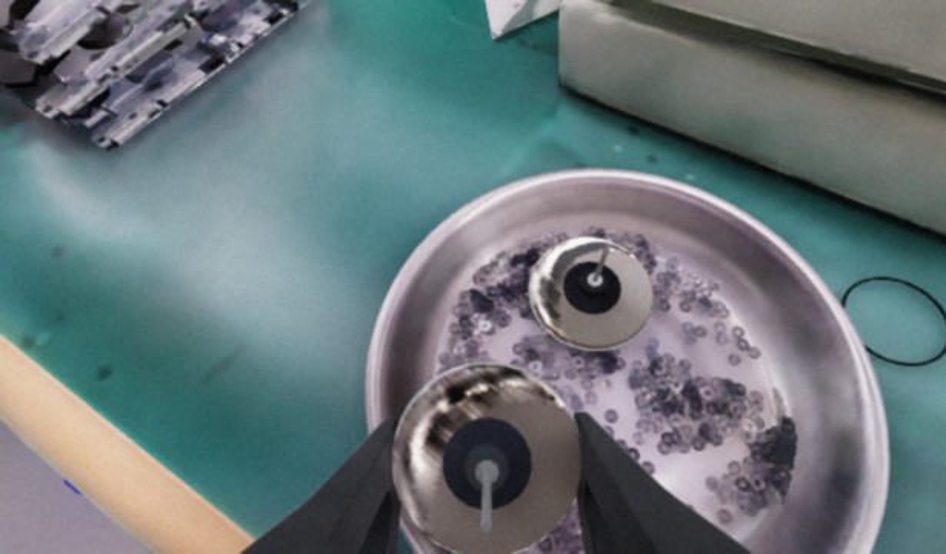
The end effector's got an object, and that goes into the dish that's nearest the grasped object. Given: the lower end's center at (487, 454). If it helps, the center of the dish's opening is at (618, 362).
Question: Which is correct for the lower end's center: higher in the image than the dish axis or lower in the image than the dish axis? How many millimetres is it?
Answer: lower, 25 mm
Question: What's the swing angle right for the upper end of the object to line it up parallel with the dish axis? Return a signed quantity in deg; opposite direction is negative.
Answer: -1
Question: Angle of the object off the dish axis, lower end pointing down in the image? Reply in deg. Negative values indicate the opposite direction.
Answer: -26
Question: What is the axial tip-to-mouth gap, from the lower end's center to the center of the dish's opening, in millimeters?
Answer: 15 mm
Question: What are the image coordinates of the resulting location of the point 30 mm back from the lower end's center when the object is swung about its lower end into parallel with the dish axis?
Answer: (483, 427)
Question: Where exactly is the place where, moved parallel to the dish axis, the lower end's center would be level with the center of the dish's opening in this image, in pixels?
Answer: (488, 464)
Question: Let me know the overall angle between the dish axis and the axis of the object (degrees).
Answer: 26°
